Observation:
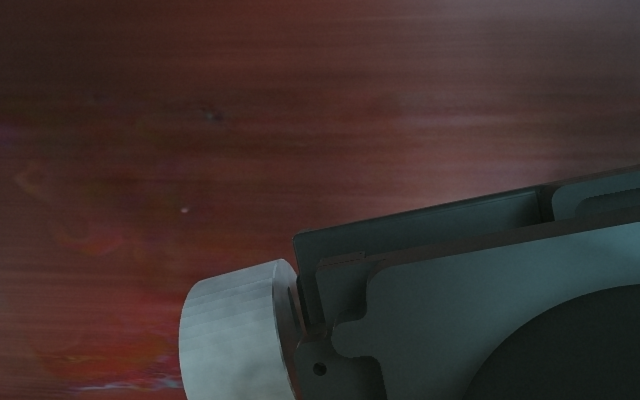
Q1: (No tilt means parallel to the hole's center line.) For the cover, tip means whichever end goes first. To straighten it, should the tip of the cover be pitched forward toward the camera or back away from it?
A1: The tip should be pitched back away from the camera.

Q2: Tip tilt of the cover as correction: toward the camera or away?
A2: As correction, the tip should be tilted 9° away from the camera.

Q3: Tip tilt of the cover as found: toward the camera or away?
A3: As found, the tip is tilted 9° toward the camera.

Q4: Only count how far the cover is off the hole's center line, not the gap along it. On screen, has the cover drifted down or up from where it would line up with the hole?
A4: Up

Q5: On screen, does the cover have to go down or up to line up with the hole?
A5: Down
